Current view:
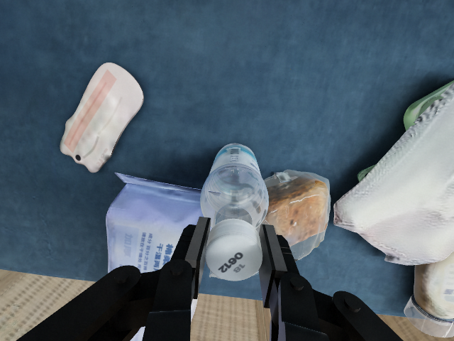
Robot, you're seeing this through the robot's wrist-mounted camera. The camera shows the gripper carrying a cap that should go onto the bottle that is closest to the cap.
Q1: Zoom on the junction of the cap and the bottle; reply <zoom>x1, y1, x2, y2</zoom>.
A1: <zoom>190, 200, 290, 300</zoom>
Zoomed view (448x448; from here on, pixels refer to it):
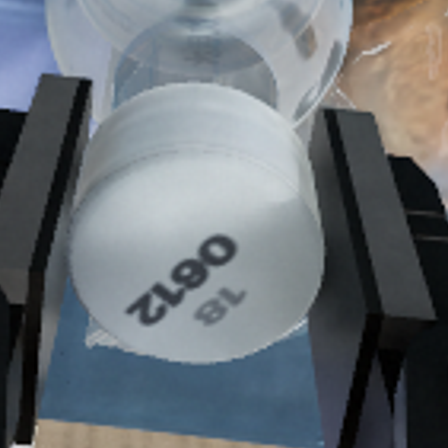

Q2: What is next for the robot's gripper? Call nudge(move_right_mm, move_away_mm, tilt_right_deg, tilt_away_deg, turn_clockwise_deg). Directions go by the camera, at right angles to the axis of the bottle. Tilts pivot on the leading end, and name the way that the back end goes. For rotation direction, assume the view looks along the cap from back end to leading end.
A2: nudge(-0.4, 2.3, 0, 0, 0)
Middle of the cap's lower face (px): (195, 179)
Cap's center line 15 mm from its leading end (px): (194, 261)
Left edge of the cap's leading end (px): (80, 174)
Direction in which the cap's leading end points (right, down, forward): [0.04, -0.32, 0.95]
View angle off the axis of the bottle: 36°
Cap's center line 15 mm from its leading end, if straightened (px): (193, 262)
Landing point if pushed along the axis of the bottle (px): (196, 137)
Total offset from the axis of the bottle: 2.4 mm
